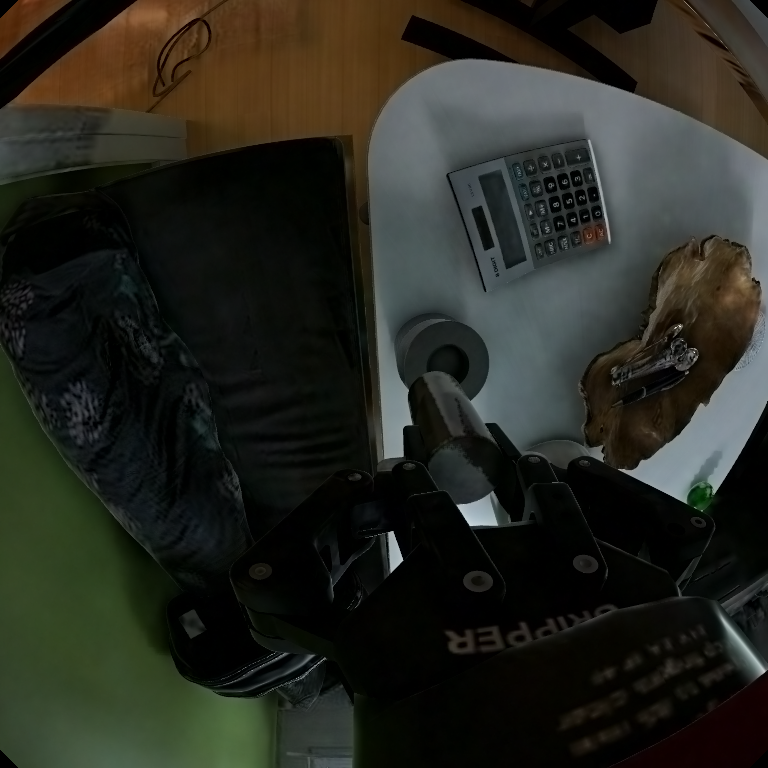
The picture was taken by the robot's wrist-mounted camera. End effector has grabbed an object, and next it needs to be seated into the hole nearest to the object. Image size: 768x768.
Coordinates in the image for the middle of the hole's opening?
(448, 366)
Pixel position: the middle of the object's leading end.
(435, 397)
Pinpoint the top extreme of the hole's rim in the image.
(448, 344)
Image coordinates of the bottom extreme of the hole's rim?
(447, 388)
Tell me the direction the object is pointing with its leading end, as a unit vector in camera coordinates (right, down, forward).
[-0.01, -0.32, 0.95]
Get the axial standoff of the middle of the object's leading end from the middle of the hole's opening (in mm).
79.9 mm
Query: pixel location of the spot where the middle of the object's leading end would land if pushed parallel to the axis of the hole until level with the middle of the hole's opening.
(407, 370)
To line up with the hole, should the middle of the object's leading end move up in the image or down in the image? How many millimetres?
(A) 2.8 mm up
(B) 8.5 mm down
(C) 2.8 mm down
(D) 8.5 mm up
A
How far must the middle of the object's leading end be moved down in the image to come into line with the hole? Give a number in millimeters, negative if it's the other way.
-2.8
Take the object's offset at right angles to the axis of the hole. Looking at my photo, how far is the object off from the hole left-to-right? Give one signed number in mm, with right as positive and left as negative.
-33.6 mm
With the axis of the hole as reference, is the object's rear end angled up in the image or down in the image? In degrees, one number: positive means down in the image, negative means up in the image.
5
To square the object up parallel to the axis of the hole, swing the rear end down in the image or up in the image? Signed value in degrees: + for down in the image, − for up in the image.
-5
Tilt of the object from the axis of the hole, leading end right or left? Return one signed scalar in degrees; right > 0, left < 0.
7
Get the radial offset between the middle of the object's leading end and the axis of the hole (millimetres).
33.7 mm
